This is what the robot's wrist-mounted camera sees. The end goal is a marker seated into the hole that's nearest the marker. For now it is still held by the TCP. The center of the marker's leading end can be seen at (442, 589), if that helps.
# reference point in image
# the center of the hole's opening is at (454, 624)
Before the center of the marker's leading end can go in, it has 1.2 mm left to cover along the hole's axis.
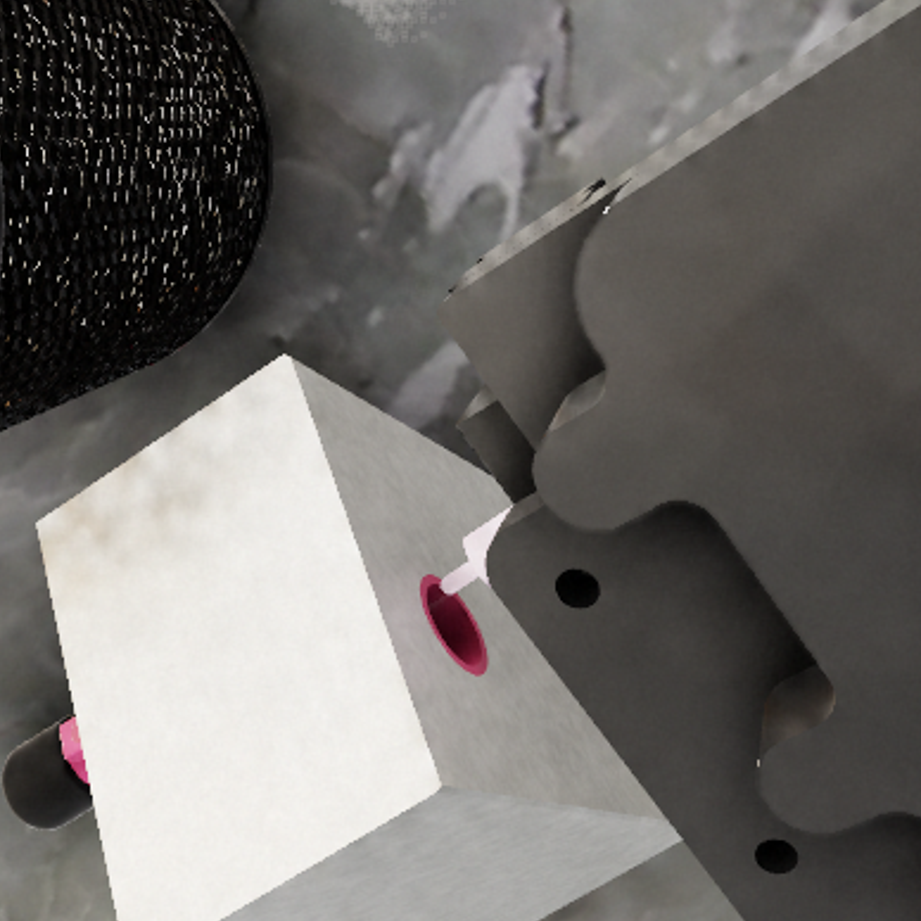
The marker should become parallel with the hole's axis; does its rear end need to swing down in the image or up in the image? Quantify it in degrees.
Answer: Down, 1 degree
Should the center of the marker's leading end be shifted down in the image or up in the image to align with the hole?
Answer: Down
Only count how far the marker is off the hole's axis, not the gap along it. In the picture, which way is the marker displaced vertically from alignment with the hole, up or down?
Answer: Up
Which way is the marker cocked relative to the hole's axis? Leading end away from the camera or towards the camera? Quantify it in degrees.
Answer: Towards, 3 degrees
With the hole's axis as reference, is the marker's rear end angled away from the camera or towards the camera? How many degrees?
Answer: Away, 3 degrees
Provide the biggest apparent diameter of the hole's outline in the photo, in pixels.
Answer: 93 px
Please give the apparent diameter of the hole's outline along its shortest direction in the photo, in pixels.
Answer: 34 px
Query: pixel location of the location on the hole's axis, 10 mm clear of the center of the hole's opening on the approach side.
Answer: (519, 584)
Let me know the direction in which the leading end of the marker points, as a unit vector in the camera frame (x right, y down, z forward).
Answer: [-0.82, 0.55, 0.13]
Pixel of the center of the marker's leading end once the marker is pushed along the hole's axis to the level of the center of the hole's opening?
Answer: (434, 594)
